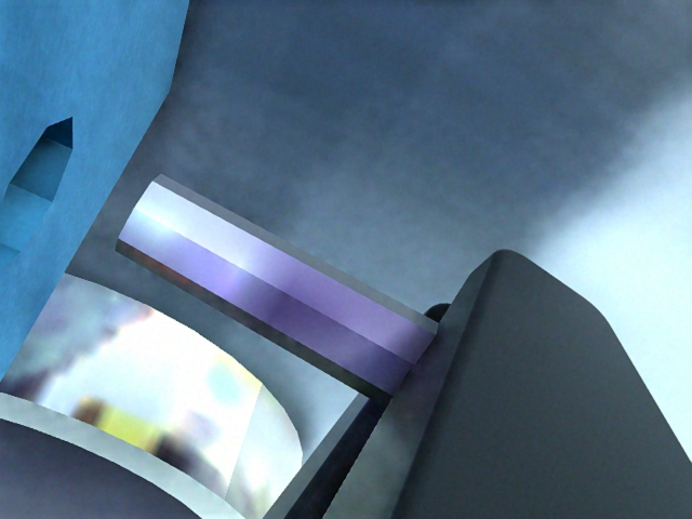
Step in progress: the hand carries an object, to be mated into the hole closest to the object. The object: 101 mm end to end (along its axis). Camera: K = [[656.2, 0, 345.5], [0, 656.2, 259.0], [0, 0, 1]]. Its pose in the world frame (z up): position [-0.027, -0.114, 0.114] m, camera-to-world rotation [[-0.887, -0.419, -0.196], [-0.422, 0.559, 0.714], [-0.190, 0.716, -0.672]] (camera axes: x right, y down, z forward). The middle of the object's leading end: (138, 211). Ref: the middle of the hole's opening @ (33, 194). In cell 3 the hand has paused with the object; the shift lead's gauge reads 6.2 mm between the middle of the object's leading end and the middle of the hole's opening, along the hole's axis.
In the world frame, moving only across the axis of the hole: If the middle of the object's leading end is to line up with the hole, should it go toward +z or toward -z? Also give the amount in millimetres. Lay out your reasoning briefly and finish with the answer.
Move toward the bottom of the picture ≈ 1.8 mm, along [0.00, 0.62, 0.78]
Move further from the camera ≈ -0.4 mm, along [0.00, 0.78, -0.62]
z: 1.8 × 0.78 + -0.4 × -0.62 = 1.7 mm
Answer: 1.7 mm +z

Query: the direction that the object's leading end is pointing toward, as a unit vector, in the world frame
[1.00, -0.05, -0.07]

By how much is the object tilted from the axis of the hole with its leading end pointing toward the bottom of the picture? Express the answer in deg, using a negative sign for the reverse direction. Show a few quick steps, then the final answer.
Leading end at (138, 211)
20 mm back along its center line: (387, 351)
If it were straight, that would be at (397, 330)
The difference has a component of 23.3 px toward the bottom of the picture
At about 13.75 px/mm, that's 23.3 / 13.75 = 1.7 mm
Its back end leans asin(1.7 / 20) = 5° that way, so its leading end points toward the top of the picture
Answer: -5

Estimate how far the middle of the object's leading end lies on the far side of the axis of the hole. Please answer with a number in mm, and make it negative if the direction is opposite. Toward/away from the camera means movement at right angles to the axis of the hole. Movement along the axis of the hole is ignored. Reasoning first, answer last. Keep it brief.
Leading end at (138, 211), hole at (33, 194)
Gap along the axis ≈ 6.2 mm
Pushed straight in, it lands at (47, 170)
Its miss has a component of 1.6 px further from the camera
Scale that way ≈ 4.09 px/mm
Offset = 1.6 / 4.09 = 0.4 mm
Answer: 0.4

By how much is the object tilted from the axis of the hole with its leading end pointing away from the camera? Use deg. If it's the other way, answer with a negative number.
0

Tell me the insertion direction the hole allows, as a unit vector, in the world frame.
[1.00, 0.00, 0.00]
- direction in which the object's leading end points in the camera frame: [-0.85, -0.49, -0.19]
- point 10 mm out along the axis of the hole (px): (178, 259)
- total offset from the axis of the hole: 1.8 mm
